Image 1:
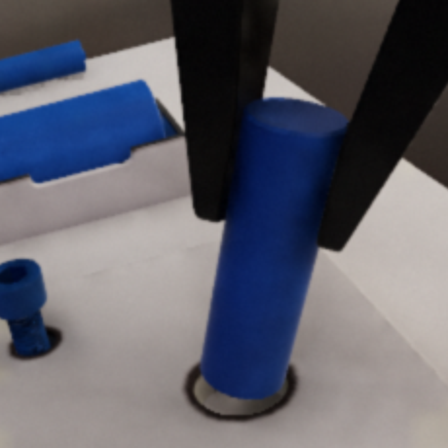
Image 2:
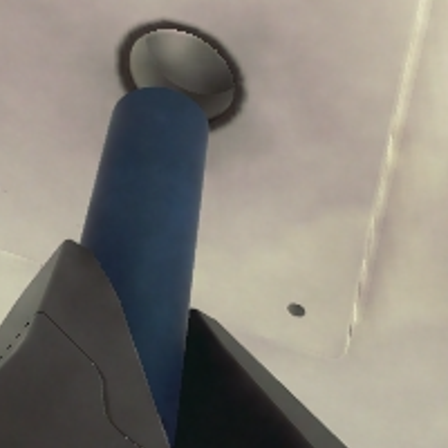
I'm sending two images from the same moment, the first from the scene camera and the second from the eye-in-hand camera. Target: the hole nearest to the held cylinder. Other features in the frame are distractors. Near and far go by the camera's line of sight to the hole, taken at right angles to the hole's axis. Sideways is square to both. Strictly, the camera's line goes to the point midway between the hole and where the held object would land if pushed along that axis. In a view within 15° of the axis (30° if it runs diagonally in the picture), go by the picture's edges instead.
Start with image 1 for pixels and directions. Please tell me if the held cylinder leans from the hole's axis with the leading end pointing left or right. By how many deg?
left, 15°
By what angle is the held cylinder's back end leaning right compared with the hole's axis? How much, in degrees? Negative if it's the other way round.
15
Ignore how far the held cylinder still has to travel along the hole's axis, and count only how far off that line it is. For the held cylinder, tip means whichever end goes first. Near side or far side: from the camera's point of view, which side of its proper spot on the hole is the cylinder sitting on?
Near side
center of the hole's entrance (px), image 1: (239, 382)
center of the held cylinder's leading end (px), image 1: (241, 373)
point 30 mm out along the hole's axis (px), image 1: (223, 250)
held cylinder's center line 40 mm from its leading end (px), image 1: (283, 171)
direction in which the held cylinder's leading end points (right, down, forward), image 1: [-0.06, 0.82, 0.57]
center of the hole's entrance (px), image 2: (179, 78)
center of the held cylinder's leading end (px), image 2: (160, 123)
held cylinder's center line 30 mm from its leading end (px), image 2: (130, 288)
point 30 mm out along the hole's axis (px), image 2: (98, 211)
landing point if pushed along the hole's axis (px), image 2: (174, 99)
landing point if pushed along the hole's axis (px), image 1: (244, 398)
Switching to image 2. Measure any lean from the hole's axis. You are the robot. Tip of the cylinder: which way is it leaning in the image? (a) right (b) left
b
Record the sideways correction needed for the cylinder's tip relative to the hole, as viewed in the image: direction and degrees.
Right, 14°
